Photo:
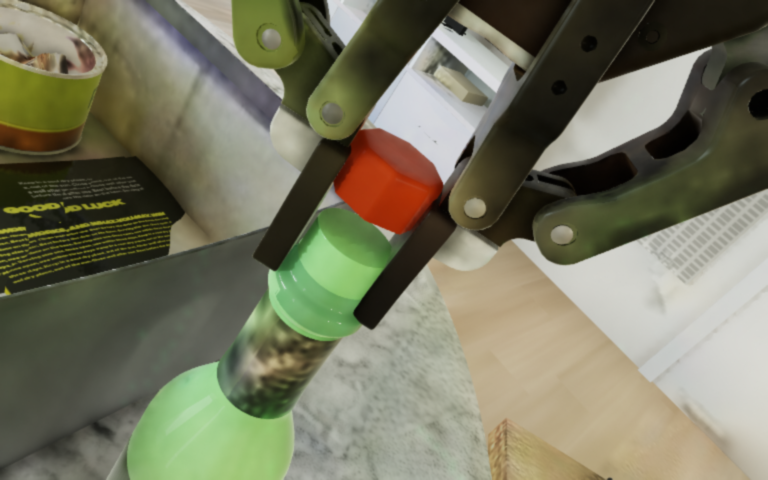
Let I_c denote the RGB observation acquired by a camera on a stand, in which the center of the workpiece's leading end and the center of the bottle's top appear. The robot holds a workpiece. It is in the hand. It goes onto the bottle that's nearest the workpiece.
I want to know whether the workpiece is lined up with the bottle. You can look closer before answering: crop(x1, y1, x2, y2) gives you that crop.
crop(240, 140, 420, 320)
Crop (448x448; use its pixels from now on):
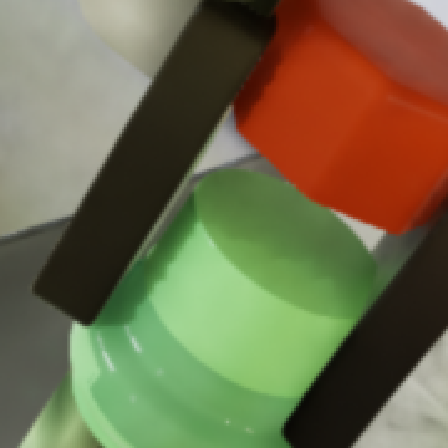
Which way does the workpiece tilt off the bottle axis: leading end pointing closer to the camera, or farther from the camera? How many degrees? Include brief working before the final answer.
If it were straight, the workpiece would be seen about 65° from end-on
It's seen about 65° from end-on
Its tail end leans 65 - 65 = 0°
So: 0°
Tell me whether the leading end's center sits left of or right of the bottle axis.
left
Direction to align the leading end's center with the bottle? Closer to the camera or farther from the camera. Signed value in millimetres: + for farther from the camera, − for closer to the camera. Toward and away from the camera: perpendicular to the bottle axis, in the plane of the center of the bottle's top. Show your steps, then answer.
Leading end at (333, 148), bottle at (291, 240)
Gap along the axis ≈ 10.1 mm
Pushed straight on, it lands at (283, 223)
Its miss has a component of 8.8 px farther from the camera
Scale that way ≈ 4.78 px/mm
Offset = 8.8 / 4.78 = 1.8 mm
So: -1.8
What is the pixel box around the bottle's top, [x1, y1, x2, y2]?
[194, 167, 384, 319]
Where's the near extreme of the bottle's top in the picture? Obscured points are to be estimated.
(259, 287)
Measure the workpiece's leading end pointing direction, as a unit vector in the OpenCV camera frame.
[-0.52, 0.72, 0.46]
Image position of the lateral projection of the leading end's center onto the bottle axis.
(343, 165)
